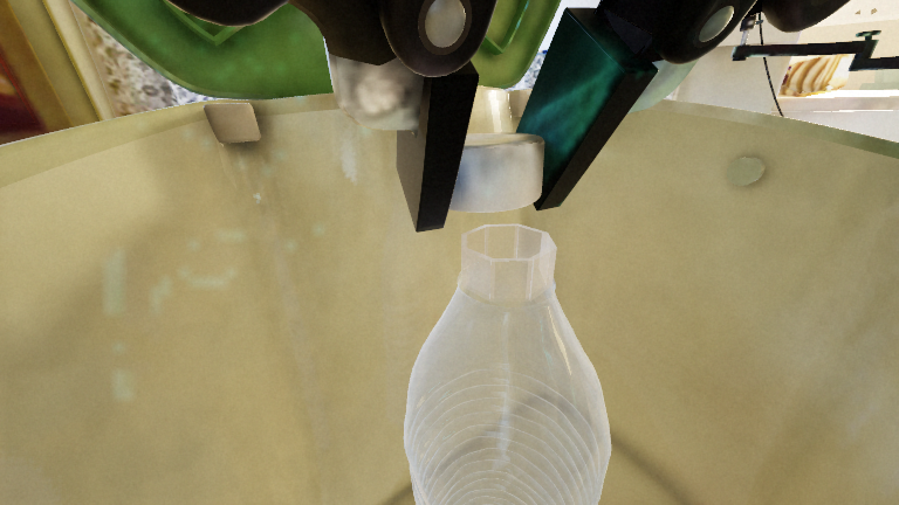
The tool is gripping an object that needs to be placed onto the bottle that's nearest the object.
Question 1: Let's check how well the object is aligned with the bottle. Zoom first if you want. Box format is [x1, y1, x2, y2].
[380, 100, 610, 330]
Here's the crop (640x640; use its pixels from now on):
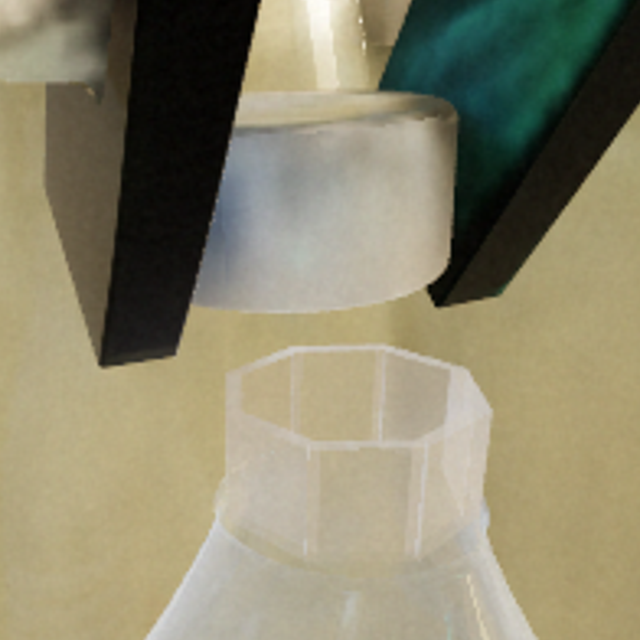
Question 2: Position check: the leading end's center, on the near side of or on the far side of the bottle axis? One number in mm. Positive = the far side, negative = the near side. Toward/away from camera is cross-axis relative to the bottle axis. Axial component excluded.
8.1
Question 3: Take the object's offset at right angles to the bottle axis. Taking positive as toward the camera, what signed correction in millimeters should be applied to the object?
+8.1 mm
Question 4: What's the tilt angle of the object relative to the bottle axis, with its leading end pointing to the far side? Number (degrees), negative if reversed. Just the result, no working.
0
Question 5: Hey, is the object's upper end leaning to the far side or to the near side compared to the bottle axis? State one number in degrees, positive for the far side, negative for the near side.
0
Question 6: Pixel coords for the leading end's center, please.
(285,268)
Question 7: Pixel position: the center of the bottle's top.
(351,390)
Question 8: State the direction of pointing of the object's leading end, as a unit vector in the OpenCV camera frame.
[0.05, 0.90, 0.43]
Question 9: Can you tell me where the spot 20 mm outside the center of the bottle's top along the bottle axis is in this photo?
(362,149)
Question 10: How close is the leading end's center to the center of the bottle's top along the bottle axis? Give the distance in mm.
8.4 mm
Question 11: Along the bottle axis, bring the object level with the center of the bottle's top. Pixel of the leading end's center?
(285,354)
